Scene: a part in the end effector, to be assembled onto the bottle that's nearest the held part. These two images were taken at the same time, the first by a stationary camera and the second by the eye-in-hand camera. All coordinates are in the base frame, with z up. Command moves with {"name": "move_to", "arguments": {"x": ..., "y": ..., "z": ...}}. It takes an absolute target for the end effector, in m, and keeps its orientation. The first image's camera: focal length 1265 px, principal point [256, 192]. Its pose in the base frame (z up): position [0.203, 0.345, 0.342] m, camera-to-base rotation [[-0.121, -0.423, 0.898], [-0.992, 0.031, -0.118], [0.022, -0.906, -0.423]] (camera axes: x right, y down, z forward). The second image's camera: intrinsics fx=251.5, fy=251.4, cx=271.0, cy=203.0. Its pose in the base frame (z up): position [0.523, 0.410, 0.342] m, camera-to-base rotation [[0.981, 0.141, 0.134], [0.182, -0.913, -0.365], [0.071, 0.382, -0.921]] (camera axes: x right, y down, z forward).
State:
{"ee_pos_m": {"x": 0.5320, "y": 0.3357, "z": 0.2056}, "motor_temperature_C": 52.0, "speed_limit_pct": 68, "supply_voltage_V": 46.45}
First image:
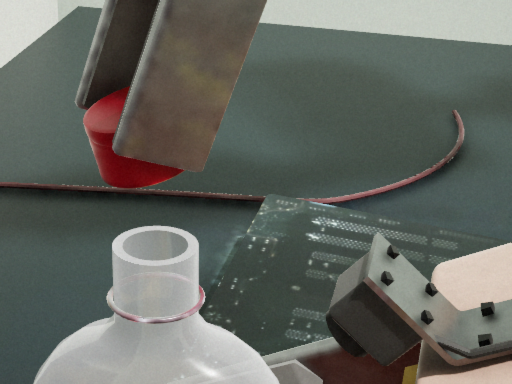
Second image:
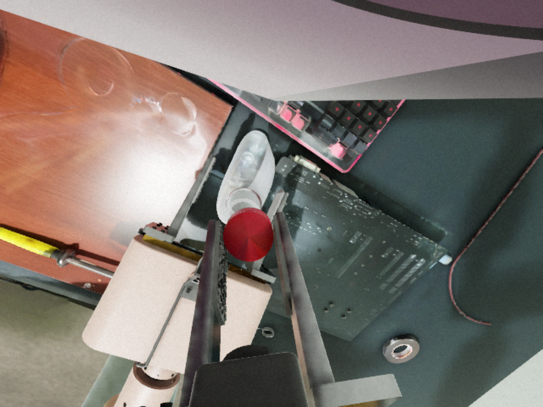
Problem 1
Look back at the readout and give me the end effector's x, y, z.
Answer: {"x": 0.5320, "y": 0.3357, "z": 0.2056}
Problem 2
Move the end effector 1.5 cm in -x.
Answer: {"name": "move_to", "arguments": {"x": 0.5170, "y": 0.3357, "z": 0.2056}}
